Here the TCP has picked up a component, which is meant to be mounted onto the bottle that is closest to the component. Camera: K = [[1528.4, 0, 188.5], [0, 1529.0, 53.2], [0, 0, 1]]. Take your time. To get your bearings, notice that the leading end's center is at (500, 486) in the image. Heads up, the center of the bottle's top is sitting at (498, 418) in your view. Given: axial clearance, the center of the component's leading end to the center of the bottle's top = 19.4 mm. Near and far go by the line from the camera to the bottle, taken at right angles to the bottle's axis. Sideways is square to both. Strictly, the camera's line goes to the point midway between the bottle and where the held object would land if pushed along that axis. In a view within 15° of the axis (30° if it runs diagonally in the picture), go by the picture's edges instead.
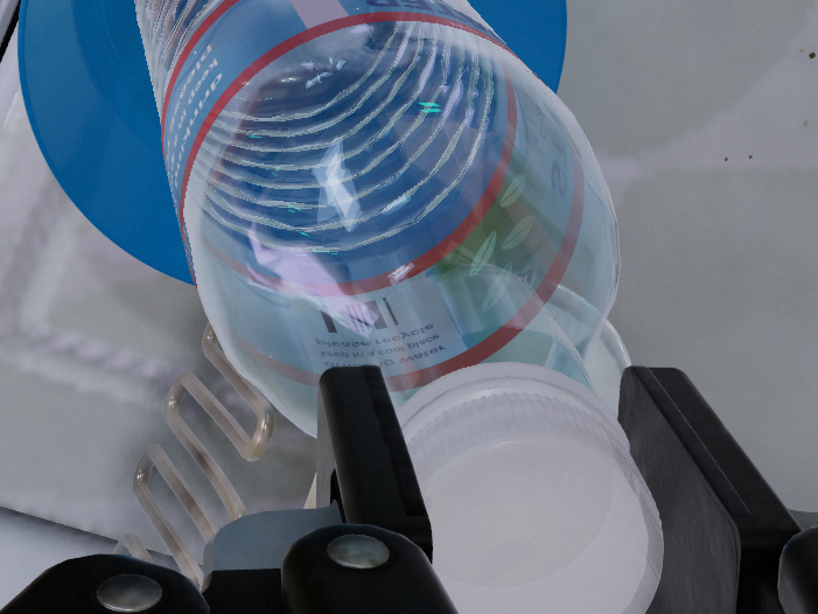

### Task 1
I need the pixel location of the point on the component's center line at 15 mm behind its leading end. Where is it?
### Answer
(529, 561)
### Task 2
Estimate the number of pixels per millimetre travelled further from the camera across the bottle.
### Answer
7.1
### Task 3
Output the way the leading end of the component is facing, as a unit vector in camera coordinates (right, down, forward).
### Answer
[0.01, -0.21, 0.98]
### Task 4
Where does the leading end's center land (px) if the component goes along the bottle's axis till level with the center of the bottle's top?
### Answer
(450, 391)
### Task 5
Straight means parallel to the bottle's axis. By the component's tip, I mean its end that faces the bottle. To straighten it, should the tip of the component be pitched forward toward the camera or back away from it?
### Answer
The tip should be pitched forward toward the camera.
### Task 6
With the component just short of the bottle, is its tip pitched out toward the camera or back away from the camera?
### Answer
Back away from the camera
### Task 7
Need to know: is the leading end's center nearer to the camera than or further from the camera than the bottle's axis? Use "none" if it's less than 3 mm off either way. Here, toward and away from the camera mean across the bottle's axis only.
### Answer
nearer
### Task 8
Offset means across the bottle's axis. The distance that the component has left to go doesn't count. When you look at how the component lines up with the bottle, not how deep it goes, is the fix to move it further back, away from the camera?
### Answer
Yes
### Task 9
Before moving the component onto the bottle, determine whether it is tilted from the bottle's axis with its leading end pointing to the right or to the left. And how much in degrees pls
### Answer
right, 3 degrees
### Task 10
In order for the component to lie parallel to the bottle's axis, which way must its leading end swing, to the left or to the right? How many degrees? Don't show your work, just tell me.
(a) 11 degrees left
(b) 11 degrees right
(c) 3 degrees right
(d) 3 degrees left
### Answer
d
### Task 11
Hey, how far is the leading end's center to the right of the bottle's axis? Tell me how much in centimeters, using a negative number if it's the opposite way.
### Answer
-0.3
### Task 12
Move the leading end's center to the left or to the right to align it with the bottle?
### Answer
right
